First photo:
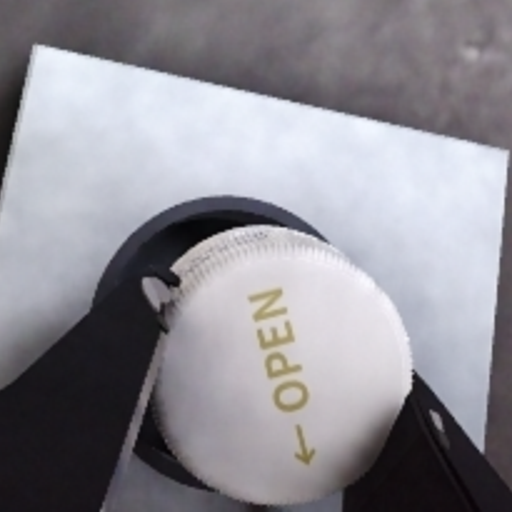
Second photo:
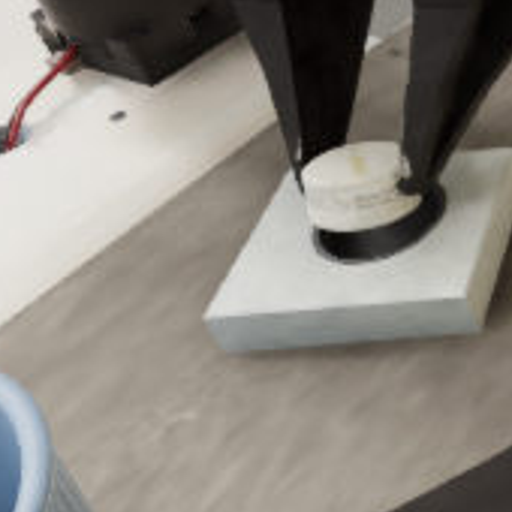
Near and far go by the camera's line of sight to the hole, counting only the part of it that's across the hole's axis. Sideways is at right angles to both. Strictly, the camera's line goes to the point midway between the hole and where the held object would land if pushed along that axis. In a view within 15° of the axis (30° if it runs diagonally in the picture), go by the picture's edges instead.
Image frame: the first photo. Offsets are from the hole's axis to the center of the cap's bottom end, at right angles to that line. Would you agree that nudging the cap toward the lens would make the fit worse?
No
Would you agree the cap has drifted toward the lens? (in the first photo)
No
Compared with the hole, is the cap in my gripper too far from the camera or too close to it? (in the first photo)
It's too far from the camera.
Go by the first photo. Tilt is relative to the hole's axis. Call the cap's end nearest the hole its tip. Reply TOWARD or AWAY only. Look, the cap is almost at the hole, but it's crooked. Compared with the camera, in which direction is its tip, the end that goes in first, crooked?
AWAY
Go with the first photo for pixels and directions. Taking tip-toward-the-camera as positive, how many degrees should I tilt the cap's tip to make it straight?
6 degrees
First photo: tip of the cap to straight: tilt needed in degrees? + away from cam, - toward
-6°
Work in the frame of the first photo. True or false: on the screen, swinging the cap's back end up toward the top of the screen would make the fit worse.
False
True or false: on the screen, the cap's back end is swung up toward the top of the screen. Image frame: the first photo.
False
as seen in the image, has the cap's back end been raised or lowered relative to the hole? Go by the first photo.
it's been lowered.
